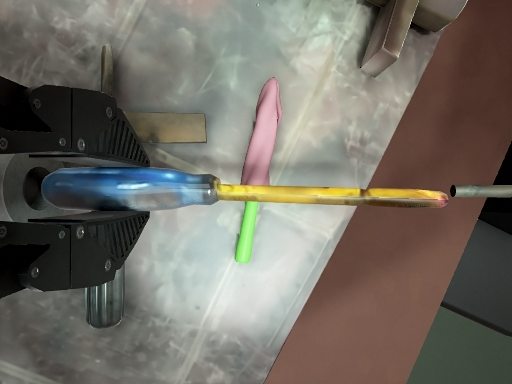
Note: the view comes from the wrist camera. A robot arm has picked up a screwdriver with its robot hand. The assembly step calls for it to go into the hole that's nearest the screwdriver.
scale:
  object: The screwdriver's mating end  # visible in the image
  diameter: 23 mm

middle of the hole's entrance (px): (39, 188)
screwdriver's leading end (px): (48, 188)
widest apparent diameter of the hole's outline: 44 px
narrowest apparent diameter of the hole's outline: 32 px
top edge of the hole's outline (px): (40, 166)
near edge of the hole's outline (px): (22, 188)
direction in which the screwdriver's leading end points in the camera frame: [-1.00, -0.02, 0.08]
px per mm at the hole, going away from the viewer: 1.3
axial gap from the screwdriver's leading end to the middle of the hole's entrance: 9 mm
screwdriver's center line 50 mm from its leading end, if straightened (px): (132, 189)
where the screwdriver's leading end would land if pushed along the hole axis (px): (34, 188)
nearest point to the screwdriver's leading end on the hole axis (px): (53, 188)

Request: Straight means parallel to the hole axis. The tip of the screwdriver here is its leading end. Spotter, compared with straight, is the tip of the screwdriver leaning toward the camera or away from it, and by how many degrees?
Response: Toward the camera, 2.4°

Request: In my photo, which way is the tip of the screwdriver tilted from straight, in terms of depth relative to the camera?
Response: Toward the camera

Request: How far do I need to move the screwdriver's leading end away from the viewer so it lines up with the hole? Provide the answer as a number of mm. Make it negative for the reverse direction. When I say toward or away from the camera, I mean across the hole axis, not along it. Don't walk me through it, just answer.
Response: +4
